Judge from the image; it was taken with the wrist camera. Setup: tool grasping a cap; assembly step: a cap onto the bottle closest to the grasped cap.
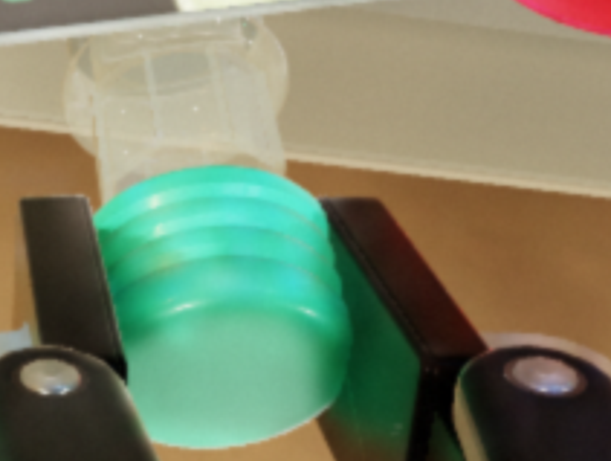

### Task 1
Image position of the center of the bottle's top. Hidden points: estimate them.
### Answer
[193, 196]
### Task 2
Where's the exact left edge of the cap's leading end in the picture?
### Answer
[74, 266]
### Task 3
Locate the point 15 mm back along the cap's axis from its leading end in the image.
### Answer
[220, 366]
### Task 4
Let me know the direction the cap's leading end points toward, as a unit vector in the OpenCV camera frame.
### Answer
[-0.01, -0.76, 0.65]
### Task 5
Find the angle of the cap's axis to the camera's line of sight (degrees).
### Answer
51°
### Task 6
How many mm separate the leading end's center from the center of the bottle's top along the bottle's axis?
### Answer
9.6 mm
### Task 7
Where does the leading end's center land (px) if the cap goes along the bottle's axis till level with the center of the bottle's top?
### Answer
[187, 175]
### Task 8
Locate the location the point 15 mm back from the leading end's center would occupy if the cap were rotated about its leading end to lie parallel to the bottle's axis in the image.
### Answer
[222, 366]
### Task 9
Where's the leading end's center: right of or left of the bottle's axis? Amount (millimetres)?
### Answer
Left, 0.2 mm
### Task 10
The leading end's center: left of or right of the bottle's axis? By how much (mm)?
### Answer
Left, 0.2 mm
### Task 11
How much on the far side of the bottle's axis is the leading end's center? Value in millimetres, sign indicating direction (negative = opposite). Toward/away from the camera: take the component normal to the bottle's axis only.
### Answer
-3.4
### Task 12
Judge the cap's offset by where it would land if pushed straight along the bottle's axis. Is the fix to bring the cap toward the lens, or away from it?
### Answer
Away from the lens, 3.4 mm.
